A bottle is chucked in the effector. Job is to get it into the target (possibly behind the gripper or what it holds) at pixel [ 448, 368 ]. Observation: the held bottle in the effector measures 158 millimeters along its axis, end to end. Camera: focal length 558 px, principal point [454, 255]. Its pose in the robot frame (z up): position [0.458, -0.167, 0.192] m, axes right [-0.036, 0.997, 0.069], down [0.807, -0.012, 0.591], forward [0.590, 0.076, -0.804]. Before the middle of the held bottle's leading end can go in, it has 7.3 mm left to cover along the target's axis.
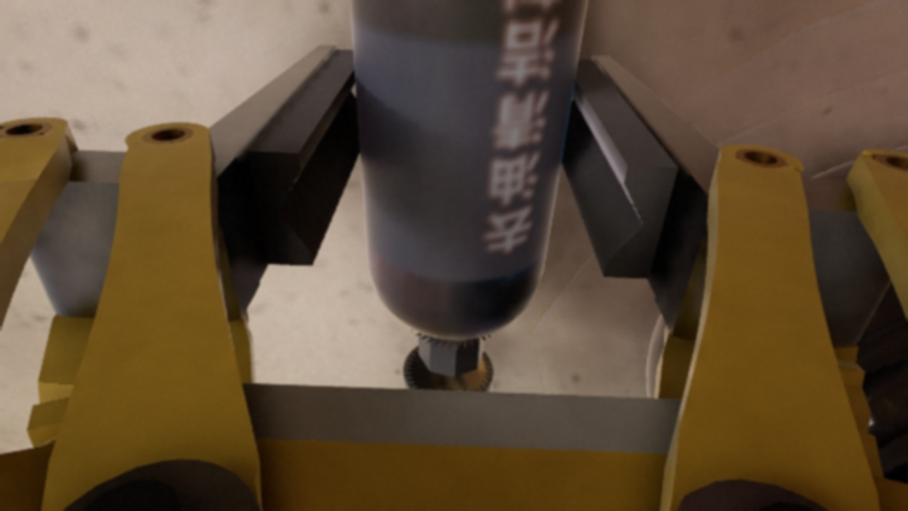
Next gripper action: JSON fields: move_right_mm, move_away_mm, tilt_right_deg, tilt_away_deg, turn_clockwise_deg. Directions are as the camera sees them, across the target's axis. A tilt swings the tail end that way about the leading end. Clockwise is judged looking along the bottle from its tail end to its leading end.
{"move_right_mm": -0.7, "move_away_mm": -0.2, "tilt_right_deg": 0, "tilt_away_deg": -1, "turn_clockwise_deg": 0}
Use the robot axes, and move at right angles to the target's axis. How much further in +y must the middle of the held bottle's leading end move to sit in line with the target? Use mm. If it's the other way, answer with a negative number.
-0.7
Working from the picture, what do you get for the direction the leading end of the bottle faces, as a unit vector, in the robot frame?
[1.00, 0.00, 0.01]
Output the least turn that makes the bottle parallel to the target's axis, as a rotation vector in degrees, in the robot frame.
[0, 1, 0]
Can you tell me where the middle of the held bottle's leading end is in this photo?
[451, 352]
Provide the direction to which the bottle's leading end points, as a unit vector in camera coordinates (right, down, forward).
[-0.04, 0.82, 0.58]
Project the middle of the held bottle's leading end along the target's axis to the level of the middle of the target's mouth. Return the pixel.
[450, 368]
